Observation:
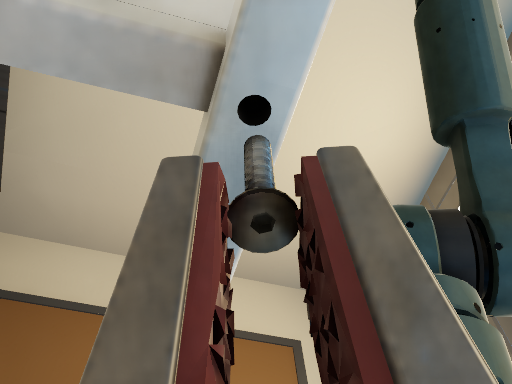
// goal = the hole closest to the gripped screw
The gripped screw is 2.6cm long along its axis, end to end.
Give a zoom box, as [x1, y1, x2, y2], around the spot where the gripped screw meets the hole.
[140, 50, 410, 320]
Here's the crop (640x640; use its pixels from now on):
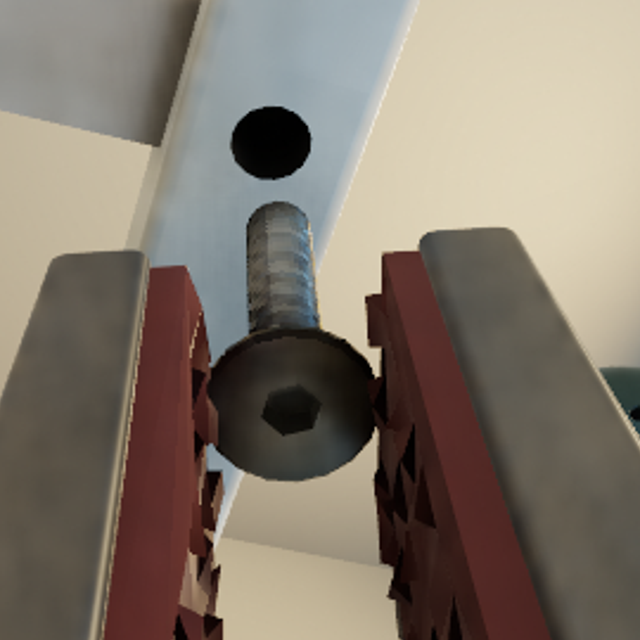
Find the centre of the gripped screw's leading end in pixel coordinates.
(278,227)
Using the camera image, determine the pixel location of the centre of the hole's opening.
(271,143)
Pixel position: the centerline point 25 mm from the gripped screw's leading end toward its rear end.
(290,403)
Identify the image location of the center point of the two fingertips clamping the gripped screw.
(290,386)
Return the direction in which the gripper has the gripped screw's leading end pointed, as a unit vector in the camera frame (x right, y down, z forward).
[-0.03, -0.48, 0.88]
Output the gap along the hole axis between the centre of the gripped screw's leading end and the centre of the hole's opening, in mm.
8.7 mm
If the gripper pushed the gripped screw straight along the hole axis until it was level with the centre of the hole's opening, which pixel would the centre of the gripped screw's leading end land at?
(272,174)
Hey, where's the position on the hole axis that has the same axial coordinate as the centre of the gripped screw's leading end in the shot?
(276,195)
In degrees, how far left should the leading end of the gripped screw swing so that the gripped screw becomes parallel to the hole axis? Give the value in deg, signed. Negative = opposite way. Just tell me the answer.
1
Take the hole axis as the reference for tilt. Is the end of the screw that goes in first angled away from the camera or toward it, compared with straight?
away
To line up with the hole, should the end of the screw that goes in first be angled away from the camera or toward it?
toward
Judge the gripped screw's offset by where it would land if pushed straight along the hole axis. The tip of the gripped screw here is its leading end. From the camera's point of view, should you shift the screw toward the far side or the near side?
The near side
